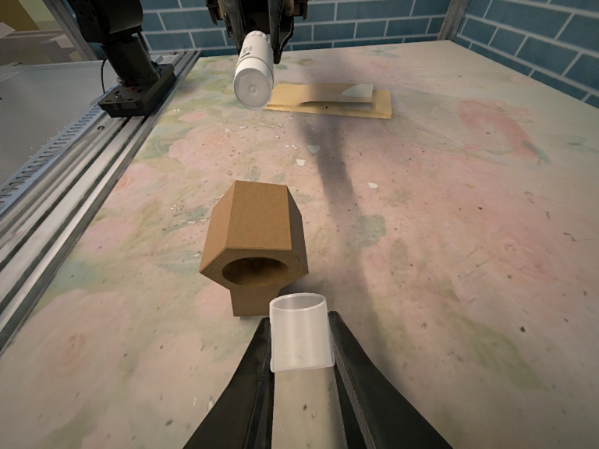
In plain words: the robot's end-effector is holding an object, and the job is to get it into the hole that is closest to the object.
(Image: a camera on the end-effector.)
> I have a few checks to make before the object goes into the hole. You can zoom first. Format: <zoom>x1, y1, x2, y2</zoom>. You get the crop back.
<zoom>180, 160, 440, 420</zoom>
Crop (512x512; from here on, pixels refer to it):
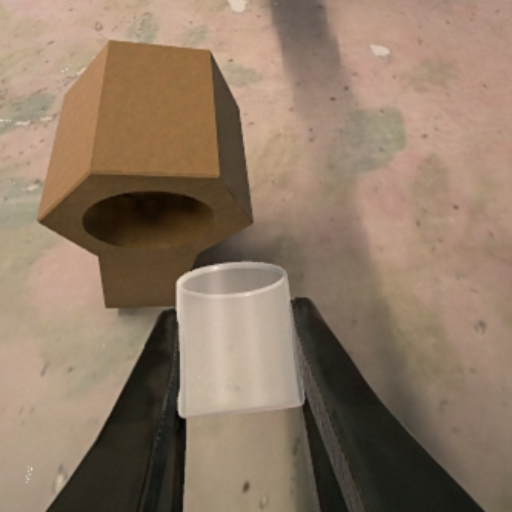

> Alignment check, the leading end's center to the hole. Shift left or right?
Left

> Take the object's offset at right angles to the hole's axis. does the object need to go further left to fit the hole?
yes

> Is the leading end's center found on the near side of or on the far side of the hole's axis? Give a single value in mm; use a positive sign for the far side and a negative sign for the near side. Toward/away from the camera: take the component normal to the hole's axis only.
4.1

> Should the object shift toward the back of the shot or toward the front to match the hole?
Toward the front

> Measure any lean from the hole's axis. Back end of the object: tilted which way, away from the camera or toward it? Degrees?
Away from the camera, 2°

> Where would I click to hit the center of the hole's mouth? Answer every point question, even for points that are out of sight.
(150, 223)

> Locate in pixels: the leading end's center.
(231, 279)

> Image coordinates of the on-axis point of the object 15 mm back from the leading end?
(237, 352)

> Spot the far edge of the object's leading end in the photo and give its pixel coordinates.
(228, 294)

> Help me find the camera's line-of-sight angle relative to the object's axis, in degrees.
74°

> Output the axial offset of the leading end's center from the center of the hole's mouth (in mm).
13.2 mm

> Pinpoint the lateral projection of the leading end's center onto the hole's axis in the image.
(148, 279)

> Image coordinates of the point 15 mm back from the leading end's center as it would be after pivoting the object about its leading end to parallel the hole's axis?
(237, 351)
